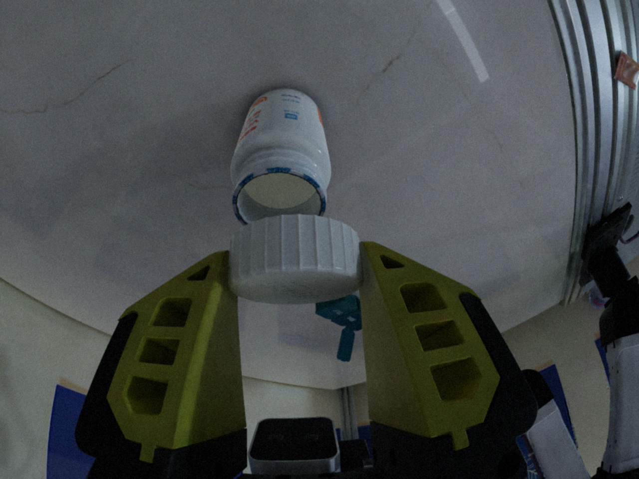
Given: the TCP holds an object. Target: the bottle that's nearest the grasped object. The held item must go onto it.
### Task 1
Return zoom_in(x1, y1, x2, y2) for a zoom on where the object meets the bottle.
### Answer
zoom_in(180, 120, 410, 350)
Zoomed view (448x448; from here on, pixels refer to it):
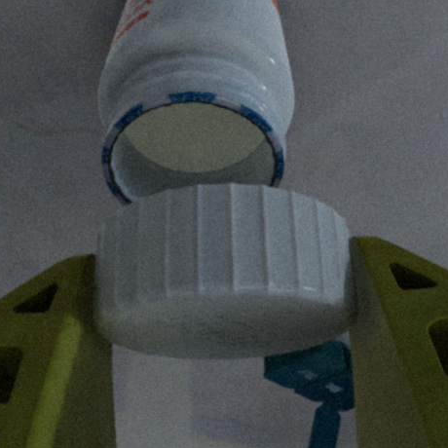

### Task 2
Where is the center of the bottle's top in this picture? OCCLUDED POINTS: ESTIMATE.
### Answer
[192, 171]

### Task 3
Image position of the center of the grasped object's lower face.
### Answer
[223, 245]

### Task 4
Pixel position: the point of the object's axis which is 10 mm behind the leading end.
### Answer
[225, 302]

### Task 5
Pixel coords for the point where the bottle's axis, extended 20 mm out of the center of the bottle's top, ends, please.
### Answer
[189, 252]

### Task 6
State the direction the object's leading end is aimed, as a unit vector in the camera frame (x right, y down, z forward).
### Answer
[-0.06, -0.90, 0.42]

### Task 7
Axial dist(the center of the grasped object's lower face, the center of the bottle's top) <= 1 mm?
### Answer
No

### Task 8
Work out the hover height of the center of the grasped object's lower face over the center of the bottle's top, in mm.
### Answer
19

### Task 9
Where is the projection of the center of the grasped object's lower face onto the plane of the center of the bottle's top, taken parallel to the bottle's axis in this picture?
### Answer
[221, 168]

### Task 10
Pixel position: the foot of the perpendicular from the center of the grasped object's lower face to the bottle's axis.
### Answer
[189, 248]

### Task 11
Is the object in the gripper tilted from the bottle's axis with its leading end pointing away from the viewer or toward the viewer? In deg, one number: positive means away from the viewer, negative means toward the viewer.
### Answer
-16

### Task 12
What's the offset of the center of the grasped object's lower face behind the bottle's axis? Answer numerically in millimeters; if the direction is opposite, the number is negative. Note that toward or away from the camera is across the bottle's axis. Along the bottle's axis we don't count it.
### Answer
-1

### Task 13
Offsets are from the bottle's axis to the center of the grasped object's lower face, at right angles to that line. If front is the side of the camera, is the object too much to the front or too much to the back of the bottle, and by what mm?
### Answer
Too much to the front, 1 mm.

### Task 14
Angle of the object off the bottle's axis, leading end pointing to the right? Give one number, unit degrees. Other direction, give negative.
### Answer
-1
